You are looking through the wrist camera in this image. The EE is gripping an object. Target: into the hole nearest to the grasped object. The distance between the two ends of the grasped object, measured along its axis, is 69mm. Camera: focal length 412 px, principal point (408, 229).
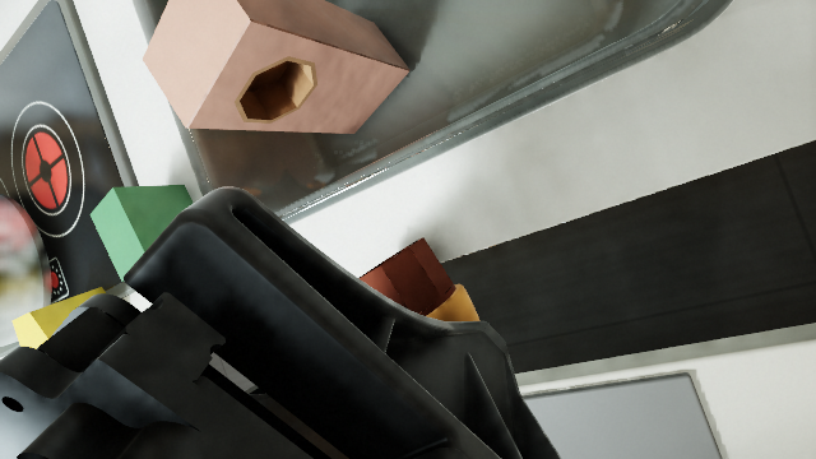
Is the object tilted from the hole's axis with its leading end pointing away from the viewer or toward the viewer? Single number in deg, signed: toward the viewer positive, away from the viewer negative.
7.8

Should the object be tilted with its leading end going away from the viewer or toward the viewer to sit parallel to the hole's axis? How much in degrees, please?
7.8 degrees away

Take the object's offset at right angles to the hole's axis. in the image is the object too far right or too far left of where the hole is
too far left

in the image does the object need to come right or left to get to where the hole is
right

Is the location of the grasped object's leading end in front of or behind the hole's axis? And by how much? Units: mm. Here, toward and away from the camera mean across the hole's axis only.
0.2 mm behind

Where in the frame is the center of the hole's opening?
(278, 92)

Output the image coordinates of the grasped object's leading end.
(387, 258)

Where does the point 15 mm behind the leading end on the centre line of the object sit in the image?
(409, 291)

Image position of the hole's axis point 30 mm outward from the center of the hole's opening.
(318, 149)

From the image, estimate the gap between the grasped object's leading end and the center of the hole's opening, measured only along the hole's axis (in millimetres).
81.5

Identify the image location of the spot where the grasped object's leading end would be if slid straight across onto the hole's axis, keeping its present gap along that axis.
(391, 255)

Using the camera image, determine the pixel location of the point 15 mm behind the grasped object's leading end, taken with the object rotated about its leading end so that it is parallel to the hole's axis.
(410, 291)
